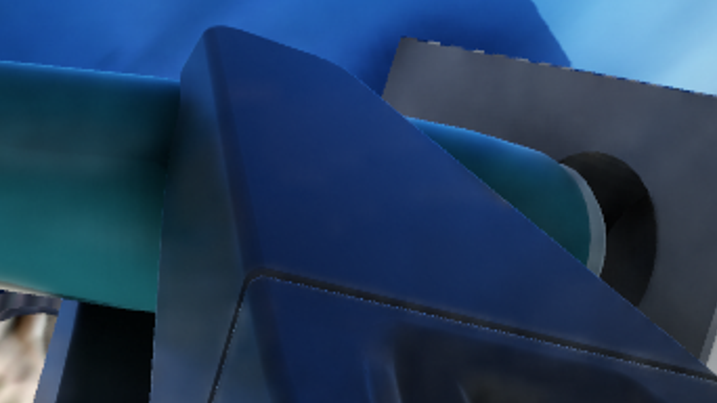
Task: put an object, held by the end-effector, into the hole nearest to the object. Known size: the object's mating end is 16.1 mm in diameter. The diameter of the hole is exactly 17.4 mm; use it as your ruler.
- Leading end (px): (560, 247)
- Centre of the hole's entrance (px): (573, 252)
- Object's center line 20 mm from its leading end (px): (362, 221)
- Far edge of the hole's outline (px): (505, 231)
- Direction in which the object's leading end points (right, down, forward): [0.80, 0.12, 0.59]
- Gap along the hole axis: 1.8 mm
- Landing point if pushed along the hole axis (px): (575, 251)

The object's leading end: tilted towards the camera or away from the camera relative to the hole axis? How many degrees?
2 degrees towards

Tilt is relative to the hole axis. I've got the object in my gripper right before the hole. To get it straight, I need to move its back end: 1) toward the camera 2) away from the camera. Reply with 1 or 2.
1

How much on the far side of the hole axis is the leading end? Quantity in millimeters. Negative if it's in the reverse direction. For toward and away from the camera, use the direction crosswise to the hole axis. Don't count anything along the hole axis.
-0.1
